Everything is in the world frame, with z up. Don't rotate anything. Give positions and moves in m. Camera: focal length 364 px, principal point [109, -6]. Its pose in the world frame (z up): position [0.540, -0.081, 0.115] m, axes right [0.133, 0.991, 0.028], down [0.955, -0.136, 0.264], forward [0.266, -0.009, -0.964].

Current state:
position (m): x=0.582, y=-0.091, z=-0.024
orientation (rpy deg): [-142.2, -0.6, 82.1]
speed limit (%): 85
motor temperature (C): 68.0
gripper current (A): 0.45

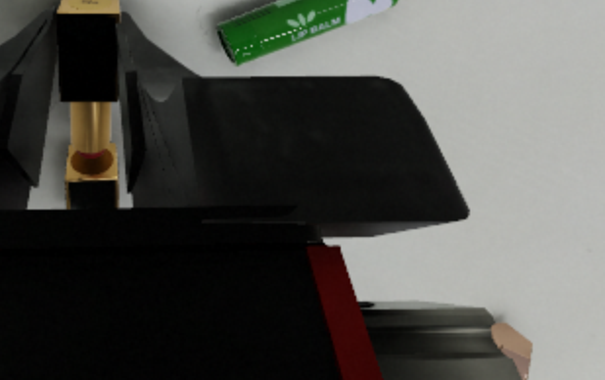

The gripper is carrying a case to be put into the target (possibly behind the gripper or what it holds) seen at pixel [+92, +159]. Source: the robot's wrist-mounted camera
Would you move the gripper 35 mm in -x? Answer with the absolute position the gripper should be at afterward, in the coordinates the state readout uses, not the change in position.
x=0.547, y=-0.091, z=-0.024
